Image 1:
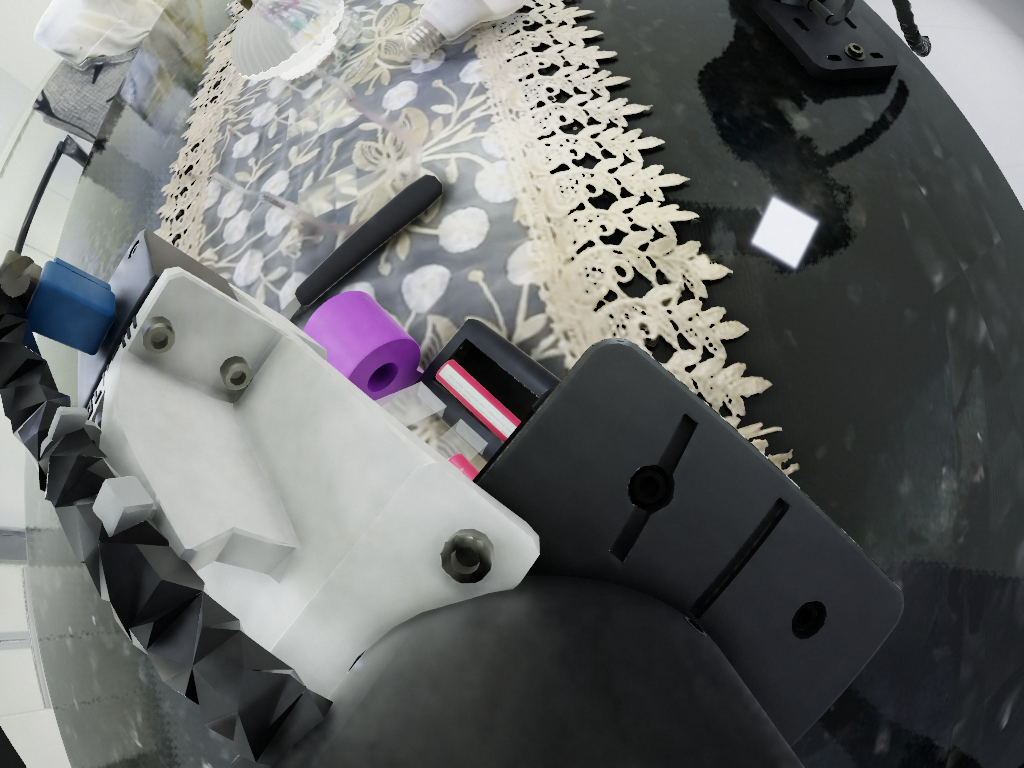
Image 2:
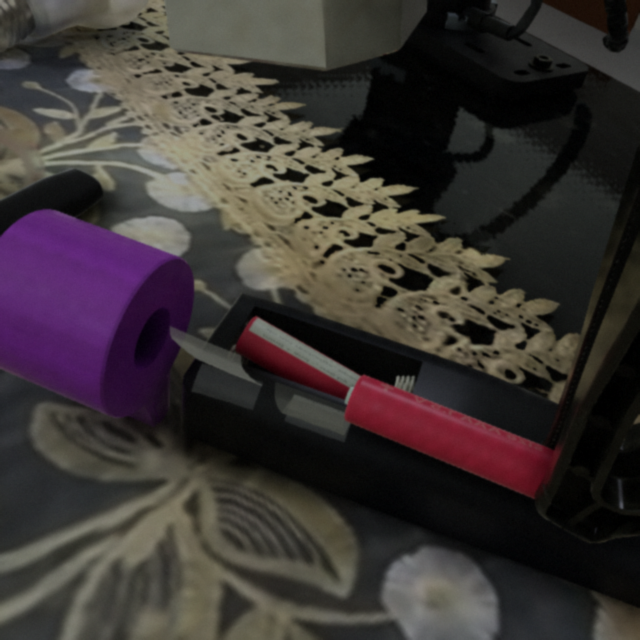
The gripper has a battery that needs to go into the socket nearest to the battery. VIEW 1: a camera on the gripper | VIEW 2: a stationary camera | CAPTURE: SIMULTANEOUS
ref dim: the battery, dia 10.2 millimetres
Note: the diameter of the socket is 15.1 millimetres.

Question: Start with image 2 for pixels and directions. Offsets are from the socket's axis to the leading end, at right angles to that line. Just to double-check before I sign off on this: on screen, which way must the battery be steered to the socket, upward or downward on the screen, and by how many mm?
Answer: Downward, 4 mm
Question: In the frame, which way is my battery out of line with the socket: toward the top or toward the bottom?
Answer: top
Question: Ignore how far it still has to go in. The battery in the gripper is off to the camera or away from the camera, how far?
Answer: To the camera, 7 mm.
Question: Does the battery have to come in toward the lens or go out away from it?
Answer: out
